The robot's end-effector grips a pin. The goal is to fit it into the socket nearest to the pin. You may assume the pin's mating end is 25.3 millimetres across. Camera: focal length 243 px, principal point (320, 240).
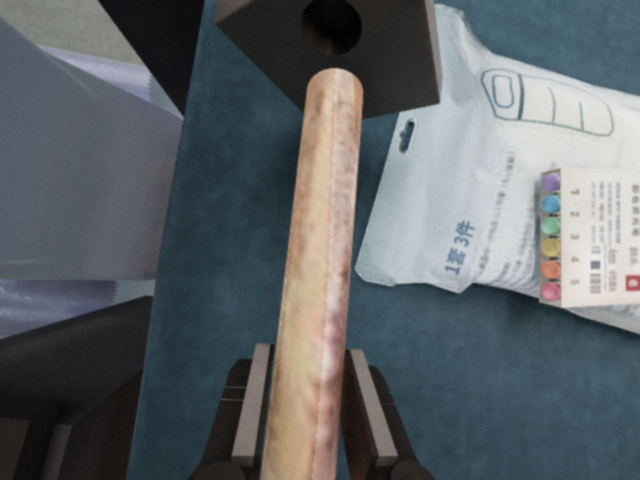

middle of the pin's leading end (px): (335, 89)
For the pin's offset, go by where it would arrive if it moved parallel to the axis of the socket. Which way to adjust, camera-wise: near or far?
Near.
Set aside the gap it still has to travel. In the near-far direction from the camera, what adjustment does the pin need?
Move it nearer the camera.
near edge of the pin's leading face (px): (338, 65)
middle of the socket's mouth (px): (331, 29)
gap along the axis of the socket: 24.0 mm
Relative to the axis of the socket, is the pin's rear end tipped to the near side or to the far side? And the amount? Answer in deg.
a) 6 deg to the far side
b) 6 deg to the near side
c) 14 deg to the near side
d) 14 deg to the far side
b
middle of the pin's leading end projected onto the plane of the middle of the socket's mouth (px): (341, 40)
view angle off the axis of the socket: 45 deg
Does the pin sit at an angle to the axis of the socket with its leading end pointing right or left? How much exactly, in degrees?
1 deg left
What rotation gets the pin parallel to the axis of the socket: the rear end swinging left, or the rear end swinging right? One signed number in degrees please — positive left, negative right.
1
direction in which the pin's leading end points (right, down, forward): [0.09, -0.98, 0.17]
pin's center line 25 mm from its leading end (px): (330, 139)
